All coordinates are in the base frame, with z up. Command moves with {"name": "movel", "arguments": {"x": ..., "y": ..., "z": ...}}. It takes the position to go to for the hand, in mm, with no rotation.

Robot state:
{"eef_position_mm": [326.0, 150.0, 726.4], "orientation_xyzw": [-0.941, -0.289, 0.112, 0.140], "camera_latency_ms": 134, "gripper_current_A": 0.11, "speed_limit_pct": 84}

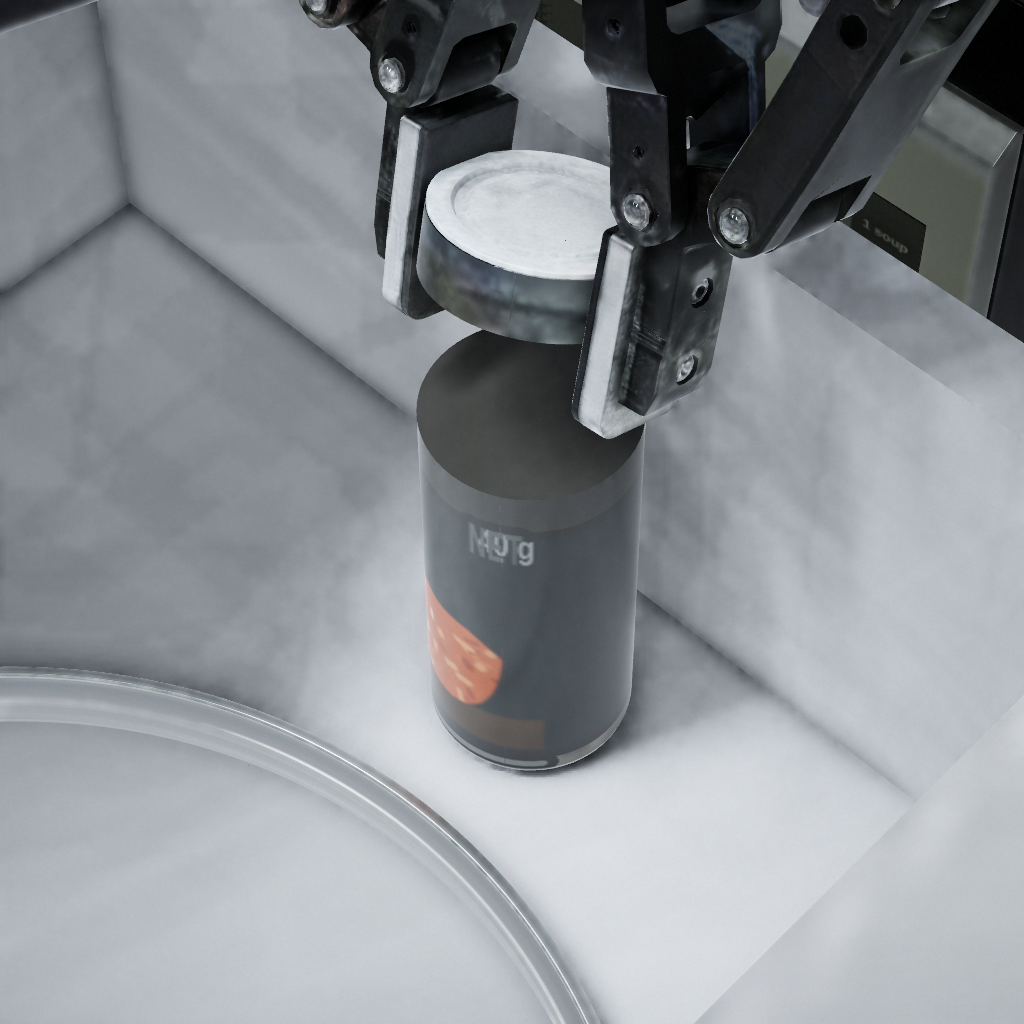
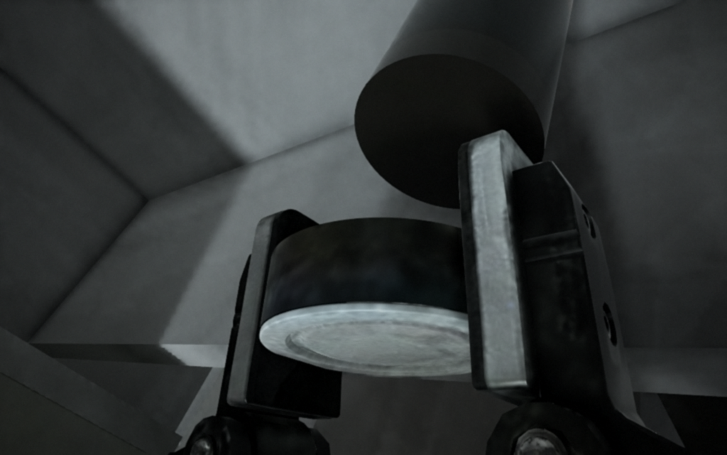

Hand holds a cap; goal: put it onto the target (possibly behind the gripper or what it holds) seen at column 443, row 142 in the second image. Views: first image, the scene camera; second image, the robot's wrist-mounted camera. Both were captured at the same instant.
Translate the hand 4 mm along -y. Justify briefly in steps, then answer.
Now at [326.0, 150.0, 726.4]
Move by [0.0, -4.0, 0.0]
x: 326.0 + 0.0 = 326.0
y: 150.0 - 4.0 = 146.0
z: 726.4 + 0.0 = 726.4
=> {"name": "movel", "arguments": {"x": 326.0, "y": 146.0, "z": 726.4}}
